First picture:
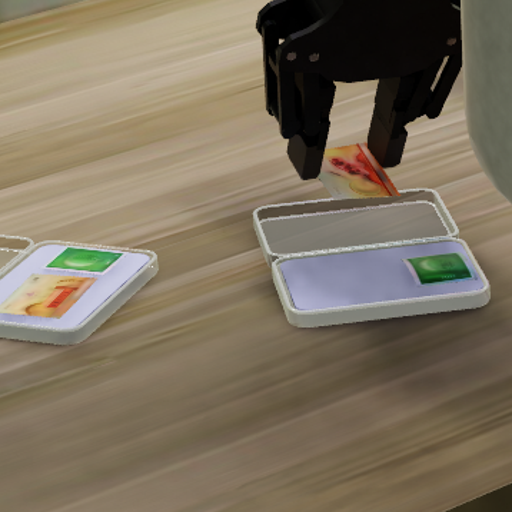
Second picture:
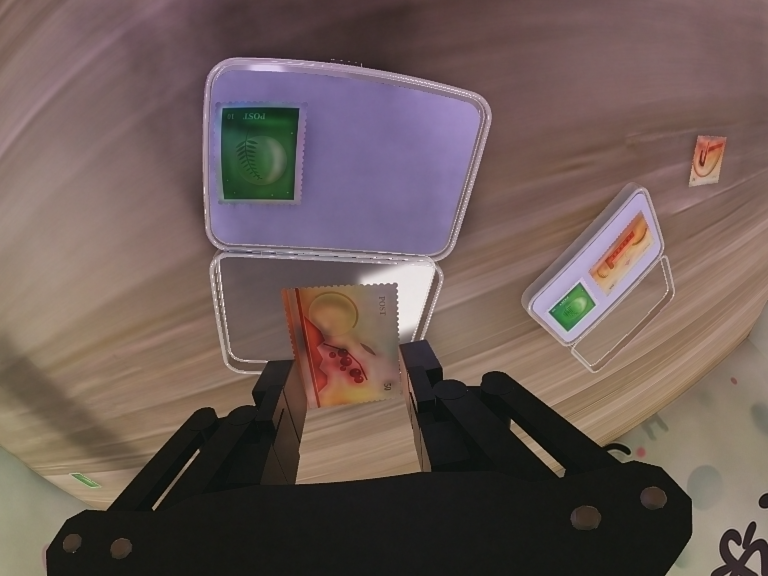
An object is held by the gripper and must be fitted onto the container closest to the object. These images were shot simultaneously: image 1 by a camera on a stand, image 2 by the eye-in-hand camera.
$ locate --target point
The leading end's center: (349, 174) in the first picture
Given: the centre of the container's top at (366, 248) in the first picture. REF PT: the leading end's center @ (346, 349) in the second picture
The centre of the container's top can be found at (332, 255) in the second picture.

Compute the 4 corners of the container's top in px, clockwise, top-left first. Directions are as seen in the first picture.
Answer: (249, 207), (434, 186), (494, 292), (289, 317)
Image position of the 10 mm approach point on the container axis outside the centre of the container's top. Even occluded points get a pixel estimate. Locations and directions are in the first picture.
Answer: (365, 225)
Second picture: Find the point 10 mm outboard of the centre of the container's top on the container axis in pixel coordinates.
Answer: (334, 272)
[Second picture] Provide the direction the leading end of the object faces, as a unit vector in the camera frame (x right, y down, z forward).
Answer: [-0.09, -0.40, 0.91]
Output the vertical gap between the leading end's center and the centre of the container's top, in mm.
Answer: 28
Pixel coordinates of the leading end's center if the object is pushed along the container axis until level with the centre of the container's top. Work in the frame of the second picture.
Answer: (337, 290)
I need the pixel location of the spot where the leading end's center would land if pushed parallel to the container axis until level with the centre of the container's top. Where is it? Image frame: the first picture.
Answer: (353, 236)
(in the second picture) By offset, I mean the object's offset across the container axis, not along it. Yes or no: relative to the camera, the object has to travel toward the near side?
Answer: Yes
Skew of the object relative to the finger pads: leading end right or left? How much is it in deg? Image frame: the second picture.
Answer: Hard to tell from this view: probably between 27° left and 5° right. A closer look or another angle would help.
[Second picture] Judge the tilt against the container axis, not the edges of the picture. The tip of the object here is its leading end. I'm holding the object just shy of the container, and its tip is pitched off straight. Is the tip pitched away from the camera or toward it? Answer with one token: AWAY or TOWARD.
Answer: AWAY
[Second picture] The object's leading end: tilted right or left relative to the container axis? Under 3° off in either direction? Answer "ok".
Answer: right
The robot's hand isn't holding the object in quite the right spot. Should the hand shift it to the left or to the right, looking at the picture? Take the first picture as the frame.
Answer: It should shift it to the right.
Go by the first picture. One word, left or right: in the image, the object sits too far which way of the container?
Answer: left
